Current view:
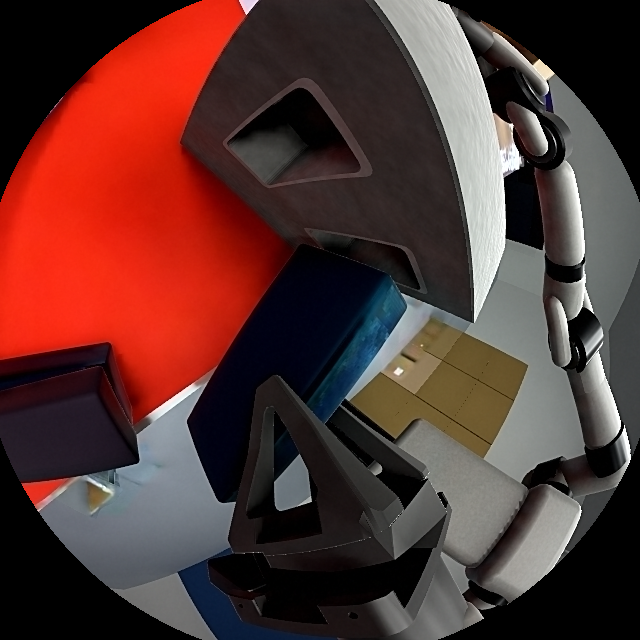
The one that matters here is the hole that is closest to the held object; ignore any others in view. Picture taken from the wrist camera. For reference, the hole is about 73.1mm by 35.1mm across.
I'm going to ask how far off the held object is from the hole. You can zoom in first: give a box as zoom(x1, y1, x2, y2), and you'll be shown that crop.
zoom(140, 190, 520, 570)
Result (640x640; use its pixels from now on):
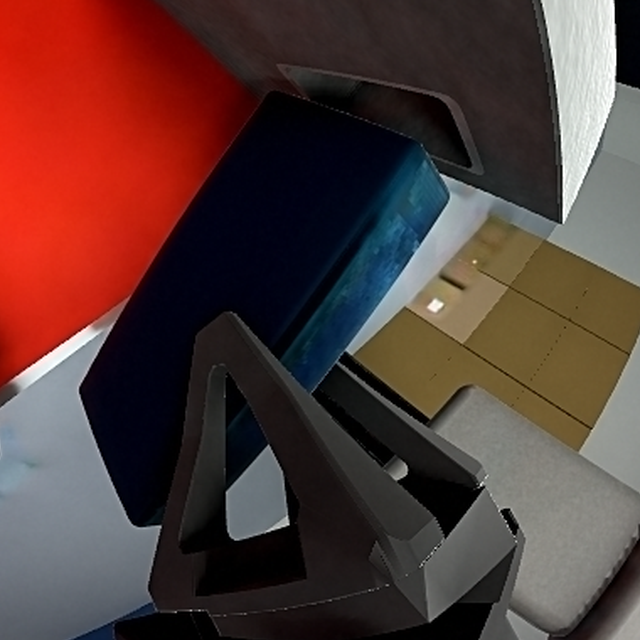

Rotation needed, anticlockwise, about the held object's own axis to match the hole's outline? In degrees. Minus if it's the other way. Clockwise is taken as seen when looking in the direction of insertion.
+1.4

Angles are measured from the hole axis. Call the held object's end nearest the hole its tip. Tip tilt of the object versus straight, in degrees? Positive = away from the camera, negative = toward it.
-3.8°

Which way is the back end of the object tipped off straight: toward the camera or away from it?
The back end is tipped away from the camera.

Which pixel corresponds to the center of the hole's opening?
(371, 111)

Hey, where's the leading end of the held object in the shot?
(356, 133)

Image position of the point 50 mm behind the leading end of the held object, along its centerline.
(271, 254)

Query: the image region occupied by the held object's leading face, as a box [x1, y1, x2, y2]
[272, 85, 454, 193]

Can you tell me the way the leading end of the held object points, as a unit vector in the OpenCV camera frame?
[0.57, -0.82, -0.01]

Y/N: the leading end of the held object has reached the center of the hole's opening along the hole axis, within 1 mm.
No

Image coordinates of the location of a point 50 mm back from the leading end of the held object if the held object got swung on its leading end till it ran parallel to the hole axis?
(271, 254)

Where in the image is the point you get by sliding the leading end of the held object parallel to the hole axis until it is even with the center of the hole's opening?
(371, 112)
